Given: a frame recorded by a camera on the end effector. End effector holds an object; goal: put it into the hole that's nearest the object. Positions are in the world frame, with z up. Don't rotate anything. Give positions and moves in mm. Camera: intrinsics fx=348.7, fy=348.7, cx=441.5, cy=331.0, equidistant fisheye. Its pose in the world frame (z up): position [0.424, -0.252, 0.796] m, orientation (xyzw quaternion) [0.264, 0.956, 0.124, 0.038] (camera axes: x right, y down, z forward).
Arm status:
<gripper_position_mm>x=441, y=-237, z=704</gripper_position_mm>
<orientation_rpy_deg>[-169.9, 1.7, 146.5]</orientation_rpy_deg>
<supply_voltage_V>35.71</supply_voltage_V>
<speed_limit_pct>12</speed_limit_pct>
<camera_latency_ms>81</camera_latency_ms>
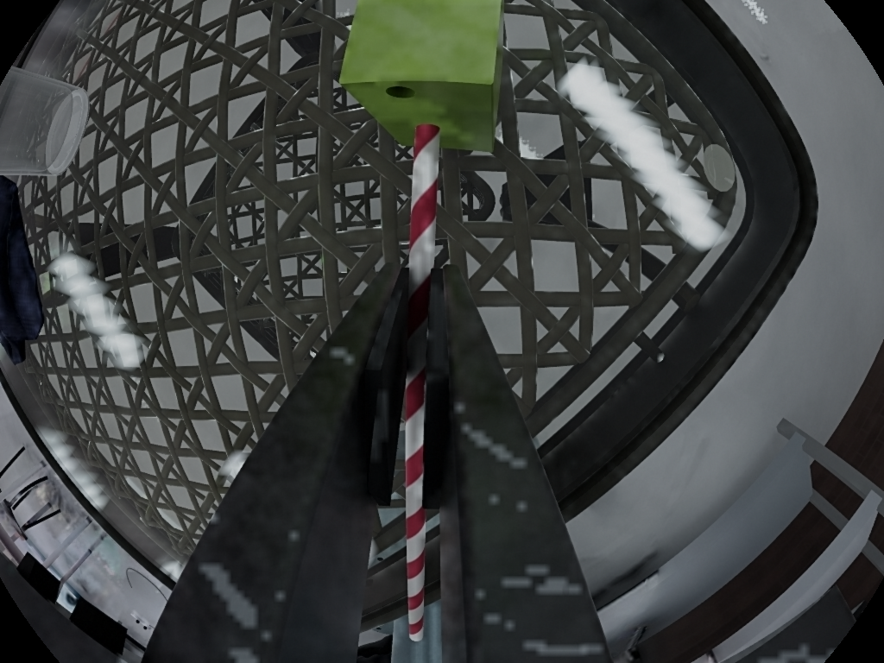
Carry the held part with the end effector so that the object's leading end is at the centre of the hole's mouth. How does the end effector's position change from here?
x=2, y=-10, z=9
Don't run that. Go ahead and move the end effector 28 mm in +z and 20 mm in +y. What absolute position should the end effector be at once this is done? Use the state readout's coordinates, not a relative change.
x=441, y=-217, z=732
